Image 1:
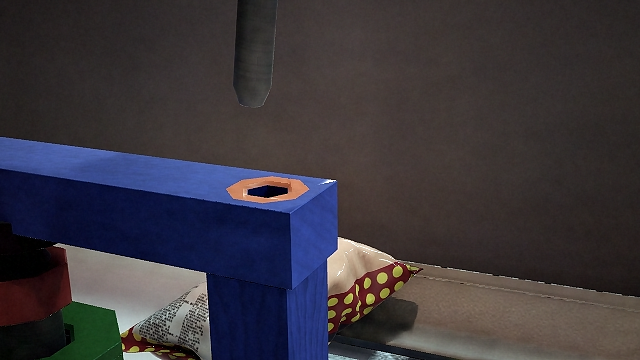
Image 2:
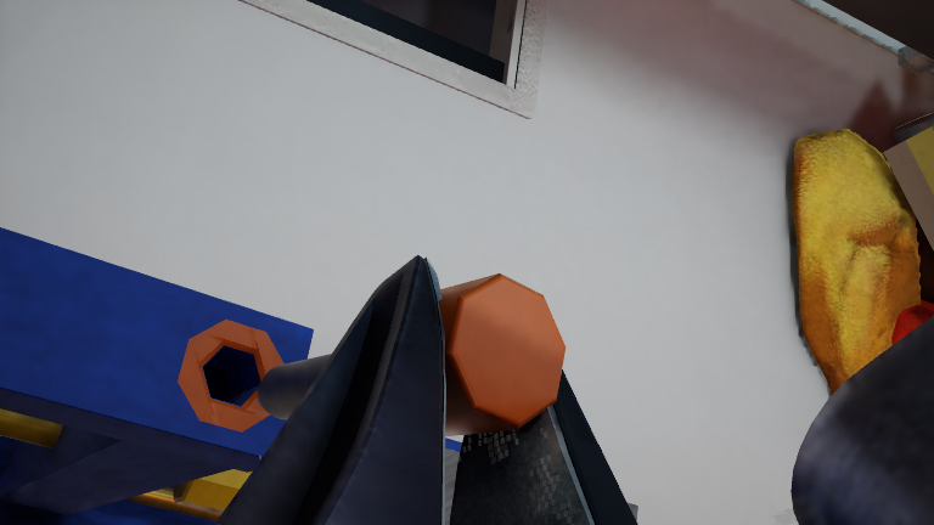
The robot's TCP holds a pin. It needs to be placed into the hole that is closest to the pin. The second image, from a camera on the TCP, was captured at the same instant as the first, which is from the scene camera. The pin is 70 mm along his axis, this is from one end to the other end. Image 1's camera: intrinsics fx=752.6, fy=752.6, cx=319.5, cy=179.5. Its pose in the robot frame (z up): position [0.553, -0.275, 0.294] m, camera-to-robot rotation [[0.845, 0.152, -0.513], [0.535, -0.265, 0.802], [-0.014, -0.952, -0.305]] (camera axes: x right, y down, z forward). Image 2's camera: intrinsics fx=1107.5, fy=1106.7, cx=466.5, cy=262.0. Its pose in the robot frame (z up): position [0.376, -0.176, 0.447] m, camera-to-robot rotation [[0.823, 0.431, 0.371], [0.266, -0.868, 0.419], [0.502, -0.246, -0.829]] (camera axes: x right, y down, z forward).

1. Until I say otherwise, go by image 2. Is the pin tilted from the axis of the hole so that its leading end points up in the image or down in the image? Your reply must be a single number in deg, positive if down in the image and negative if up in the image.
-6
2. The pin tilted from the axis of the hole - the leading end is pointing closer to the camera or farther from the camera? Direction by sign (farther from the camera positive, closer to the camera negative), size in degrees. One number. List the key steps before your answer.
If it were straight, the pin would be seen about 22° from end-on
It's seen about 28° from end-on
Its back end leans 28 - 22 = 6° farther from the camera, so its leading end points closer to the camera
=> -6
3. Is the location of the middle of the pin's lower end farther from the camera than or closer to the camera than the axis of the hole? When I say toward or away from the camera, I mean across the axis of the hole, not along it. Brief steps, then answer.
Image 2: leading end at (272, 394), hole at (233, 375)
Image 1: leading end at (250, 104), hole at (267, 189)
Let g be the gap along the axis, d the offset away from image 2's camera, and s the offset downward in image 2
s ≈ 6.6 mm
In image 2 it looks 4.7 mm out along the axis: 0.36 g + 0.93 d - 0.04 s = 4.7
In image 1 it looks 22.5 mm out along the axis: 0.95 g + 0.05 d - 0.31 s = 22.5
Solving: g = 26.1 mm, d = -4.8 mm
=> Closer
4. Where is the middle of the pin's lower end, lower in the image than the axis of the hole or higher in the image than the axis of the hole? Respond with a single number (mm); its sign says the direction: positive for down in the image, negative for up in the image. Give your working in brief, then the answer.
Leading end at (272, 394), hole at (233, 375)
Gap along the axis ≈ 26.1 mm
Pushed straight in, it lands at (226, 413)
Its miss has a component of 31.7 px down in the image
Scale that way ≈ 4.84 px/mm
Offset = 31.7 / 4.84 = 6.5 mm
=> 6.5
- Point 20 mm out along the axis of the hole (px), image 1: (265, 119)
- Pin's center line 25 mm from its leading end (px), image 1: (257, 8)
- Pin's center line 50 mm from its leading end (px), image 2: (428, 365)
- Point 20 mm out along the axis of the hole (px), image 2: (267, 358)
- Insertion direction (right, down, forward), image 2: [-0.50, 0.25, 0.83]
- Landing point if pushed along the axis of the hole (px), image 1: (254, 197)
